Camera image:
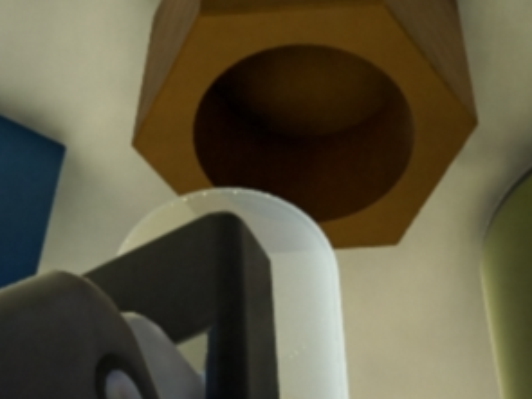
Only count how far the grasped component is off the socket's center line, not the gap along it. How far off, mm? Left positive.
8.4 mm
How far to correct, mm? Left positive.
-8.4 mm
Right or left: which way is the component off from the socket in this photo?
It's off to the left.
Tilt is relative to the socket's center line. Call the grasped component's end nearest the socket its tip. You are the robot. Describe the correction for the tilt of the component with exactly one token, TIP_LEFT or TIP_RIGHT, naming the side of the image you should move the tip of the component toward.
TIP_RIGHT
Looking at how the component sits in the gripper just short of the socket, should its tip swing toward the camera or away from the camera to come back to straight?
Its tip should swing 8° toward the camera.
